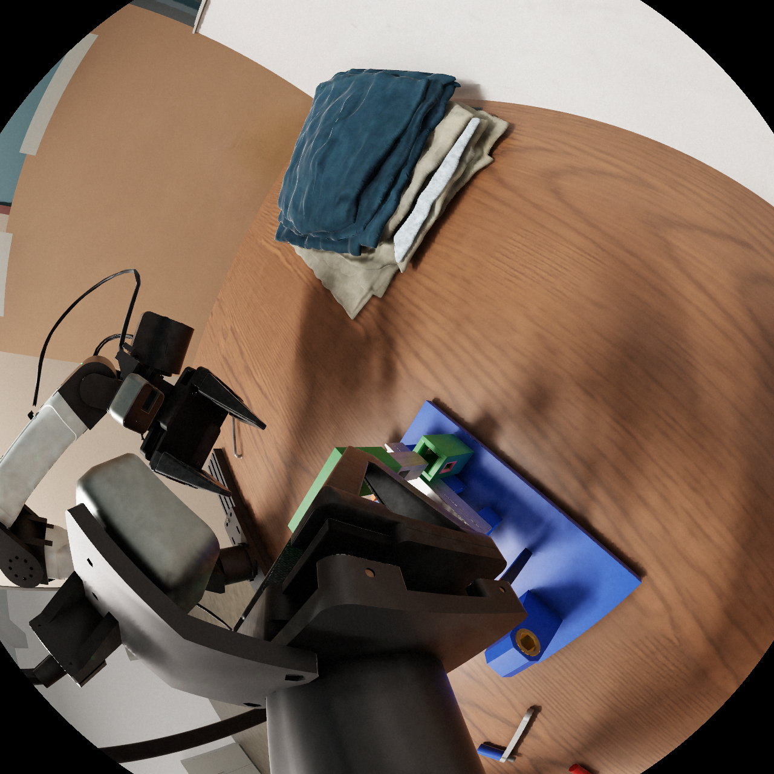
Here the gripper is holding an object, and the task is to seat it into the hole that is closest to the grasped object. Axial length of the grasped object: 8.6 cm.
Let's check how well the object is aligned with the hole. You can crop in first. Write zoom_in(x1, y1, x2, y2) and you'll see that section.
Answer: zoom_in(360, 420, 460, 520)
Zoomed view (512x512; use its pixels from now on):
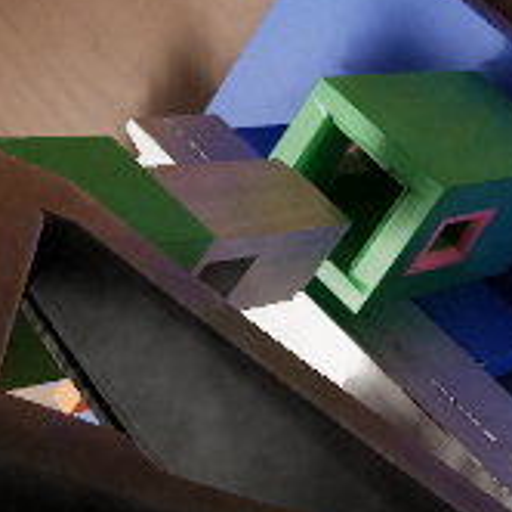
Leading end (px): (304, 226)
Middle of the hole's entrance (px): (338, 195)
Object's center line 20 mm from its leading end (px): (231, 236)
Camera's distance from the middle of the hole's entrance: 23.8 cm
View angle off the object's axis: 28 degrees
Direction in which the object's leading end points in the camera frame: [0.55, 0.14, 0.82]
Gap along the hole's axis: 13 mm
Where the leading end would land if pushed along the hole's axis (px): (352, 218)
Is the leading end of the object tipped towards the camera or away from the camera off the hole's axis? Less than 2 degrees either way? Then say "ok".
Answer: Away
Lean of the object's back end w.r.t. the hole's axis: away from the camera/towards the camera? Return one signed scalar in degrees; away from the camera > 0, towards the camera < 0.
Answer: -5
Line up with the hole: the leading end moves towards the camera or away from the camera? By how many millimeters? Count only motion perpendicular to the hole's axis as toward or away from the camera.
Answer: 2 mm away
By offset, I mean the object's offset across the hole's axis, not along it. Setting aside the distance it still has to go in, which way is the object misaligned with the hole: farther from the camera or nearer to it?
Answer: Nearer
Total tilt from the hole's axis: 6 degrees
